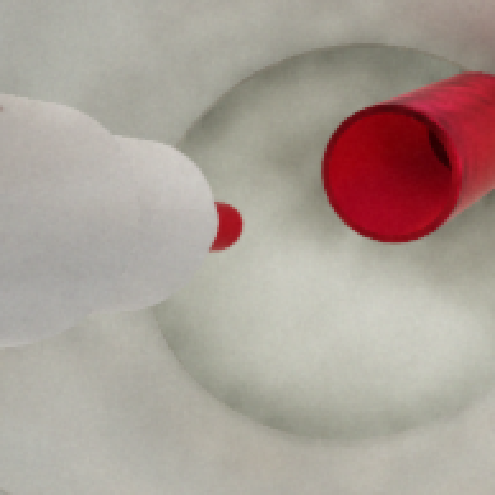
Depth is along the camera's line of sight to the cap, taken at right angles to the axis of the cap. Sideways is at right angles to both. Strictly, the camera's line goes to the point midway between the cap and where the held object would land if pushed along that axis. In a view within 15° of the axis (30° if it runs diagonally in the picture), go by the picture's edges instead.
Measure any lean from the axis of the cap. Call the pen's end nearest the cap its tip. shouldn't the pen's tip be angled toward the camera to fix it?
yes

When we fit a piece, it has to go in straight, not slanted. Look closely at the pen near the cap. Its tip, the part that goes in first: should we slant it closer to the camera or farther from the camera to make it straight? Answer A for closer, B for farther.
A

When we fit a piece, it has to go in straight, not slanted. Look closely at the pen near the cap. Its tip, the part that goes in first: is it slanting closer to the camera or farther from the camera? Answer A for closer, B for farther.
B

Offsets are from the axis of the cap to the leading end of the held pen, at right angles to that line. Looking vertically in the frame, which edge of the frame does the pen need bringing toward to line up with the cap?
The bottom edge

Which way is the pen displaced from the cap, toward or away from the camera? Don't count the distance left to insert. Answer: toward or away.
away

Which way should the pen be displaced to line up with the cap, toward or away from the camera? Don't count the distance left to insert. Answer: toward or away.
toward

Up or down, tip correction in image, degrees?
Up 13°

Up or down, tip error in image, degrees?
Down 13°
